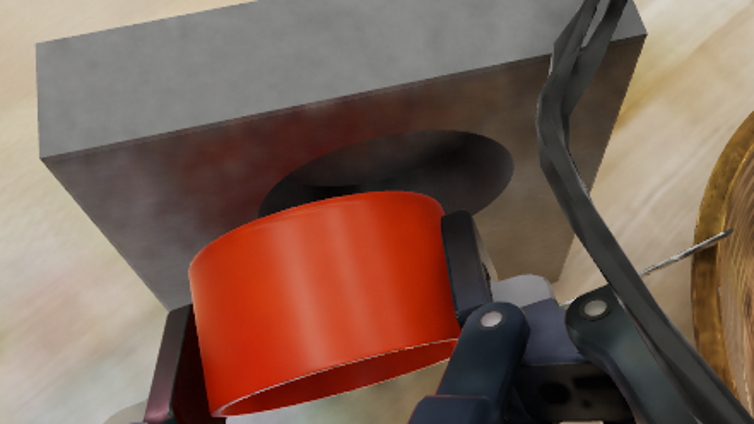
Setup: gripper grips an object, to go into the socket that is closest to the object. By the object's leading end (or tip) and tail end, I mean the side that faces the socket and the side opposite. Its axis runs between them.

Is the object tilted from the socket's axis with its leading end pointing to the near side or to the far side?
Near side
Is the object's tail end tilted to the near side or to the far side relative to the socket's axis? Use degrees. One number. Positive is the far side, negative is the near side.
8.9
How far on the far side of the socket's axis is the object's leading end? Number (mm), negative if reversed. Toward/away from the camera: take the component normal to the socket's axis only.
-1.1
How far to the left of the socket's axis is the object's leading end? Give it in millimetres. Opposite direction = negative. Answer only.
18.4
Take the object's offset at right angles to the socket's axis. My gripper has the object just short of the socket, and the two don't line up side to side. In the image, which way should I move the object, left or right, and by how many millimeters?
Right, 18.4 mm
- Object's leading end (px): x=316, y=235
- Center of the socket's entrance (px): x=388, y=198
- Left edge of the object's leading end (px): x=191, y=269
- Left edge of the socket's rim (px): x=260, y=226
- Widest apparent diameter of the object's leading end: 256 px
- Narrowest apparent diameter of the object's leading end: 65 px
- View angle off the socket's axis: 65.4°
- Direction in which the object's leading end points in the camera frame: [-0.27, -0.91, 0.32]
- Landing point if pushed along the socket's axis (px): x=312, y=212
